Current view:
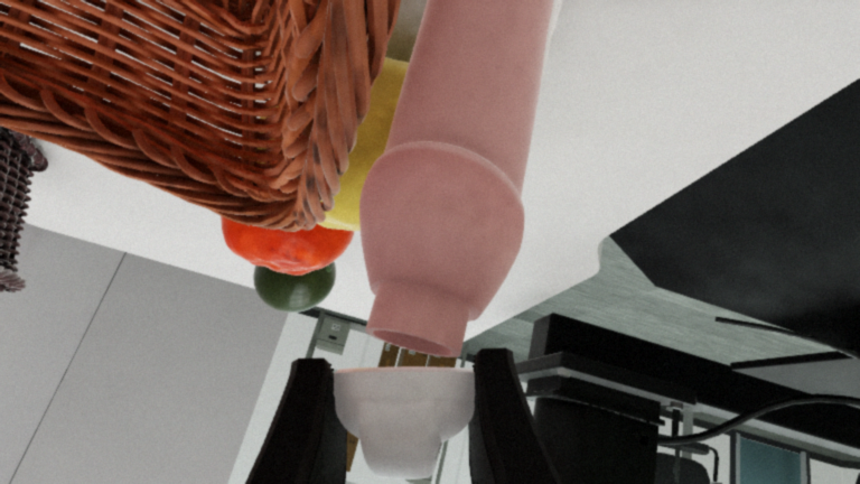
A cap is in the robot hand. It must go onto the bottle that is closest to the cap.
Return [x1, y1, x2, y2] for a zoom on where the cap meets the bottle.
[270, 234, 520, 484]
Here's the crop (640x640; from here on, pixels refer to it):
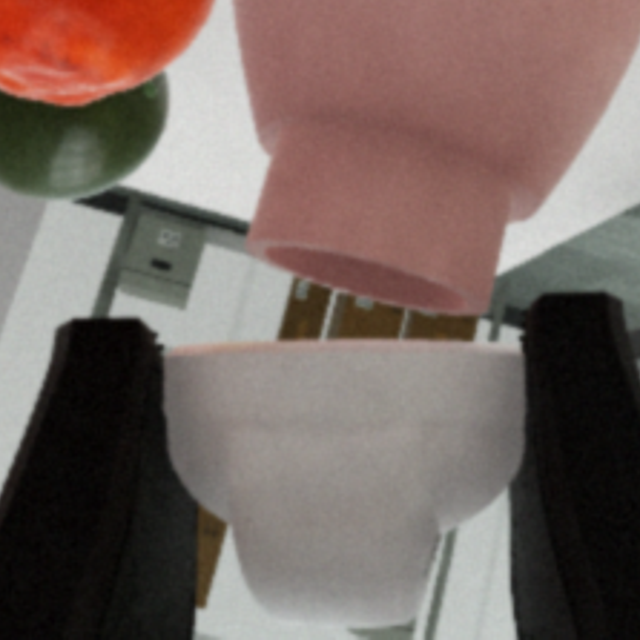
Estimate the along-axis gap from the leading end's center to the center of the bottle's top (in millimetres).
4.7 mm
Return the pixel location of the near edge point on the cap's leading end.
(355, 339)
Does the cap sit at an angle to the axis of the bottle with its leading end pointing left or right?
left
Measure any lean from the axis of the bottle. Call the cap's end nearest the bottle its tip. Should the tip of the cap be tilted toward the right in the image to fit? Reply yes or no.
yes
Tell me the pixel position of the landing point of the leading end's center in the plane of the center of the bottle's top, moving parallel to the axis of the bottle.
(364, 288)
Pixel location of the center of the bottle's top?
(366, 279)
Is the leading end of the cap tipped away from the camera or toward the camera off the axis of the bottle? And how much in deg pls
toward, 4 degrees
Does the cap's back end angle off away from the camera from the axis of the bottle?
yes
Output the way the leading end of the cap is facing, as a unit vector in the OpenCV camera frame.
[-0.01, -0.96, 0.29]
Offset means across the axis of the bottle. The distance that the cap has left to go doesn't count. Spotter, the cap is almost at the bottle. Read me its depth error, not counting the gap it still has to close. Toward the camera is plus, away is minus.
-4.1 mm
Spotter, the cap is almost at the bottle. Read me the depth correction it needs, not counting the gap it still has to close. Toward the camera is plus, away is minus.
+4.1 mm
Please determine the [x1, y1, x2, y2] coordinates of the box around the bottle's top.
[243, 240, 488, 315]
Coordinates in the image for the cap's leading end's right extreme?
(530, 346)
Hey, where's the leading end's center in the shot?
(349, 347)
